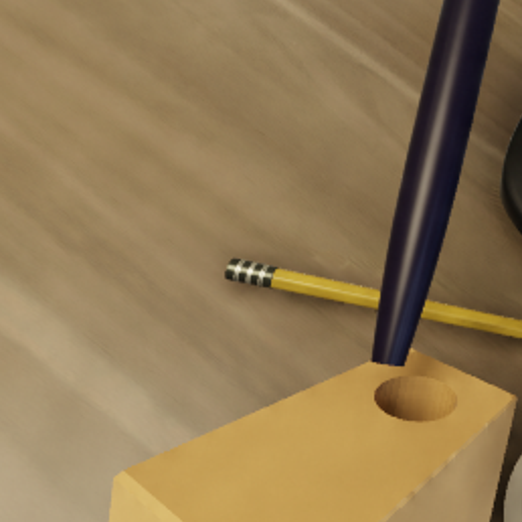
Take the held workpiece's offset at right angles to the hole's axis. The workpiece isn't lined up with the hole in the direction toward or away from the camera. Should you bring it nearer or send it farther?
Farther

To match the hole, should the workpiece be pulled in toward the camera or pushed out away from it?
Pushed out

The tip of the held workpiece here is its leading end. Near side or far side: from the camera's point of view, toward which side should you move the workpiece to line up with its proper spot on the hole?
Far side

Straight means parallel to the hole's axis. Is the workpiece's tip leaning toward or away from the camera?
It's leaning toward the camera.

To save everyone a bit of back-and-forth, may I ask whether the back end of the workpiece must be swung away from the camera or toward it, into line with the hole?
Toward

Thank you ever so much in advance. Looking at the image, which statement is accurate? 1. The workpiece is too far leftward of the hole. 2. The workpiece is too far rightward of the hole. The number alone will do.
1

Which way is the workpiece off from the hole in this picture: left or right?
left

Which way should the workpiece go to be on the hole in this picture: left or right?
right

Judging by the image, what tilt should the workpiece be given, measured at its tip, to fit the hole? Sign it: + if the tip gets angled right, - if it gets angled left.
2°

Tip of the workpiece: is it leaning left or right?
Left.
